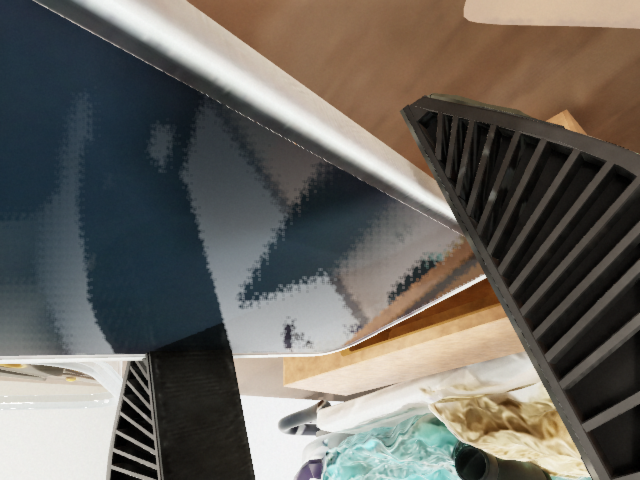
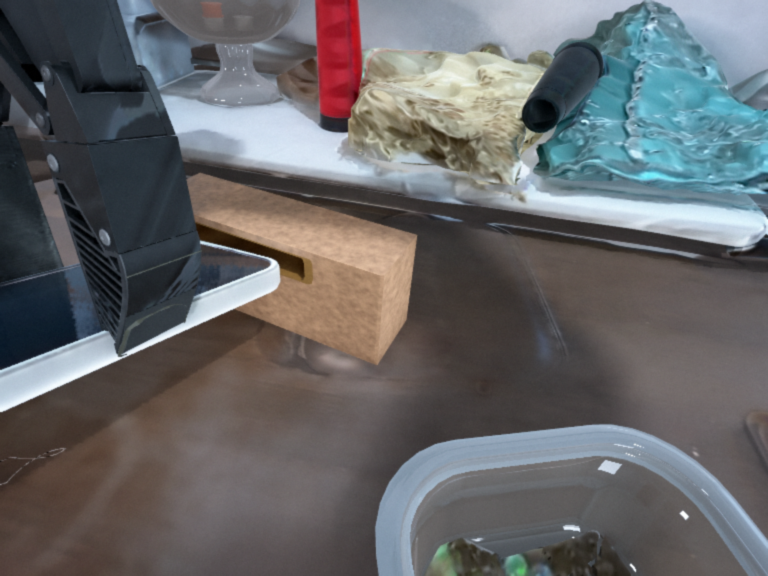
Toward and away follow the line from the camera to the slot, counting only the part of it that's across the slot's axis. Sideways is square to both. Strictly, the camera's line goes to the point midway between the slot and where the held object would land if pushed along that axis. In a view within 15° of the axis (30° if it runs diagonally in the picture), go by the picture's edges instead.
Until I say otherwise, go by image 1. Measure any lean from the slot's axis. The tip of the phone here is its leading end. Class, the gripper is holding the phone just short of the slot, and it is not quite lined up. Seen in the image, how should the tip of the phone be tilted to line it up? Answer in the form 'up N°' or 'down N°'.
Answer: down 5°

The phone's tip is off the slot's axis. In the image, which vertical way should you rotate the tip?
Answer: Down

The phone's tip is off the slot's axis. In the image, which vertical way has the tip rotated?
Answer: Up

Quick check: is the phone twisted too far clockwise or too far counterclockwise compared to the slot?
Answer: counterclockwise

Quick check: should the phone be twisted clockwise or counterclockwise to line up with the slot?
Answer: clockwise

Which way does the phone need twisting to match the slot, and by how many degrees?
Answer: Clockwise, 9°

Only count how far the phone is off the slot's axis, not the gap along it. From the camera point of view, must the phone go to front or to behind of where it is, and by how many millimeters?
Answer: To front, 3.3 mm

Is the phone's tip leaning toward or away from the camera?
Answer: It's leaning away from the camera.
